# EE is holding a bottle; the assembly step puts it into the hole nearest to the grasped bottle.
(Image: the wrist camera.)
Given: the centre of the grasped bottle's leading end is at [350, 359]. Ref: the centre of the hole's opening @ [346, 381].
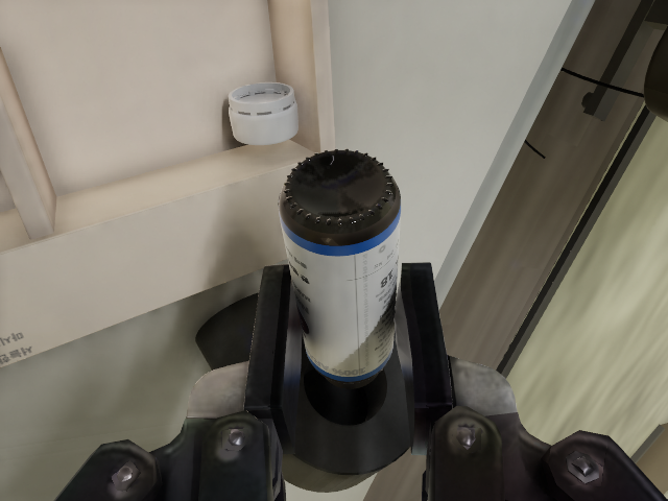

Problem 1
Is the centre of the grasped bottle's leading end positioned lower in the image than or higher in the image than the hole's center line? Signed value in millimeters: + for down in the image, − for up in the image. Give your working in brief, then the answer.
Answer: Leading end at [350, 359], hole at [346, 381]
Gap along the axis ≈ 7.5 mm
Pushed straight in, it lands at [344, 368]
Its miss has a component of 13.4 px up in the image
Scale that way ≈ 3.26 px/mm
Offset = 13.4 / 3.26 = 4.1 mm
So: -4.1
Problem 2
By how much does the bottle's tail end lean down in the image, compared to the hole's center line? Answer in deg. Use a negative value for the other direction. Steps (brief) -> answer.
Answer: Leading end at [350, 359]
50 mm back along its center line: [342, 250]
If it were straight, that would be at [404, 279]
The difference has a component of 27.6 px up in the image
At about 4.04 px/mm, that's 27.6 / 4.04 = 6.8 mm
Its tail end leans asin(6.8 / 50) = 8° that way, so its leading end points down in the image
So: -8
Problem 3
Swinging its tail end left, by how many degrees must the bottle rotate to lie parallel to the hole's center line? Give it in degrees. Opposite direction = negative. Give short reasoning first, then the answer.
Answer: Leading end at [350, 359]
50 mm back along its center line: [342, 250]
If it were straight, that would be at [404, 279]
The difference has a component of 57.6 px left
At about 4.52 px/mm, that's 57.6 / 4.52 = 12.7 mm
Its tail end leans asin(12.7 / 50) = 15° that way, so its leading end points right
So: -15
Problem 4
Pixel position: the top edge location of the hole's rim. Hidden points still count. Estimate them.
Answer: [345, 341]
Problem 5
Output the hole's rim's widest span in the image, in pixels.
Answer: 87
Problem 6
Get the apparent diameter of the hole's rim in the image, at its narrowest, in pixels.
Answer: 80
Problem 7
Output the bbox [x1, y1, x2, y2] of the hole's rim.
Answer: [303, 341, 387, 425]
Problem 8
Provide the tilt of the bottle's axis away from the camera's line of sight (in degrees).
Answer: 28
